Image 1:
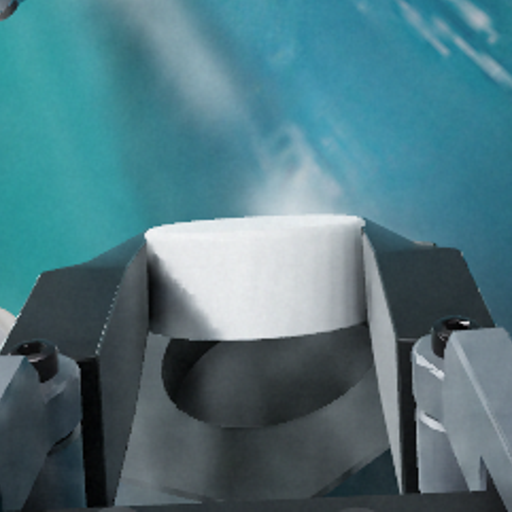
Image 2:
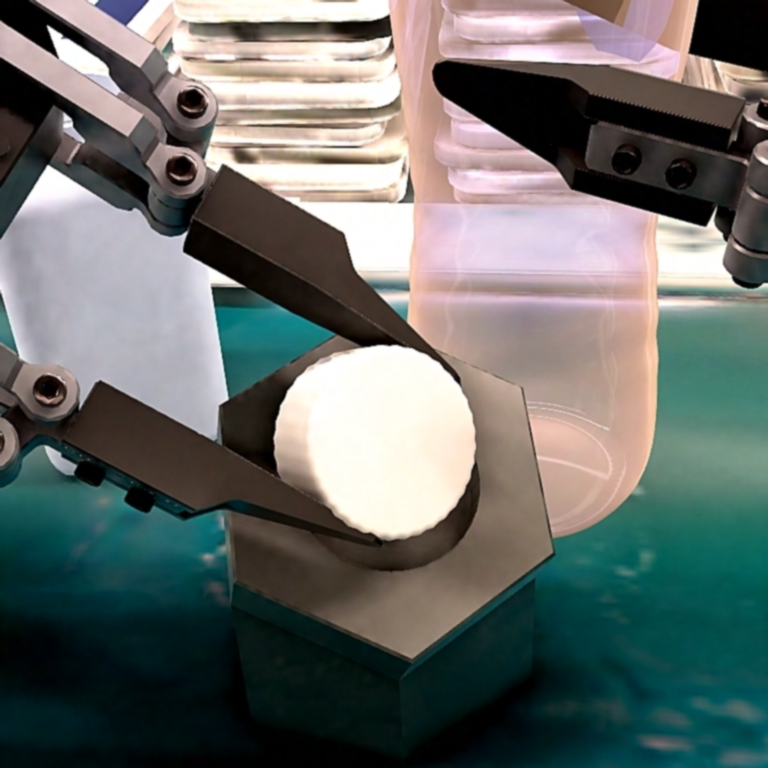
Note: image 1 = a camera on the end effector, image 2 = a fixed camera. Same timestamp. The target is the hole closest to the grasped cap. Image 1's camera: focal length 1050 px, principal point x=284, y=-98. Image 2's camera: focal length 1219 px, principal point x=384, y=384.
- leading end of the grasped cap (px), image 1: x=259, y=320
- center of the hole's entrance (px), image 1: x=272, y=342
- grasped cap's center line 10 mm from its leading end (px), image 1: x=256, y=255
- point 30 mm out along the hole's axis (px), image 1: x=233, y=190
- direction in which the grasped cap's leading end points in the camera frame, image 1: [0.05, 0.97, -0.23]
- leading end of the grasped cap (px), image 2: x=358, y=442
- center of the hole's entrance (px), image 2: x=386, y=478
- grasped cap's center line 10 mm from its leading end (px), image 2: x=383, y=442
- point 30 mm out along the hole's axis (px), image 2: x=411, y=420
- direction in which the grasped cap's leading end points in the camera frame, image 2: [-0.49, 0.05, 0.87]
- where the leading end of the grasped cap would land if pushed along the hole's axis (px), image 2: x=352, y=462
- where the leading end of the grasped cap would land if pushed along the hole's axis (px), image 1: x=273, y=373
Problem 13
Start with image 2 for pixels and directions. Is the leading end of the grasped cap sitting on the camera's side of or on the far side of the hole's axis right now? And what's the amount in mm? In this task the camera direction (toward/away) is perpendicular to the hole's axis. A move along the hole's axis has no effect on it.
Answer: 1 mm to the far side
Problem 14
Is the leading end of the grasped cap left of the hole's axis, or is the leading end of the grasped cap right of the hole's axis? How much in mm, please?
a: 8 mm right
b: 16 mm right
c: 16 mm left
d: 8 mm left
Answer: d
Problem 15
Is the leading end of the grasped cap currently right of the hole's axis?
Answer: no
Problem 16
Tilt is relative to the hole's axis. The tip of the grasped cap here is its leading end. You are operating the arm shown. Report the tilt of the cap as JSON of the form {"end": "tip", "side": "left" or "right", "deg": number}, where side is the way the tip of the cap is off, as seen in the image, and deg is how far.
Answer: {"end": "tip", "side": "left", "deg": 26.8}
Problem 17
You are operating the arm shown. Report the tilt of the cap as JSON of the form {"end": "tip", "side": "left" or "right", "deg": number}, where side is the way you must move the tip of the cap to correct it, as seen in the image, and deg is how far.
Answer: {"end": "tip", "side": "right", "deg": 26.8}
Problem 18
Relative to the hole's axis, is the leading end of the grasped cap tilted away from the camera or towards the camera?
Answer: away
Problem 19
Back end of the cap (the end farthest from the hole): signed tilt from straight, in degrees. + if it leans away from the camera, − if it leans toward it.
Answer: -12.3°
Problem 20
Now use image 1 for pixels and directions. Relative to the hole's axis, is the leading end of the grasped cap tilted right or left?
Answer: left
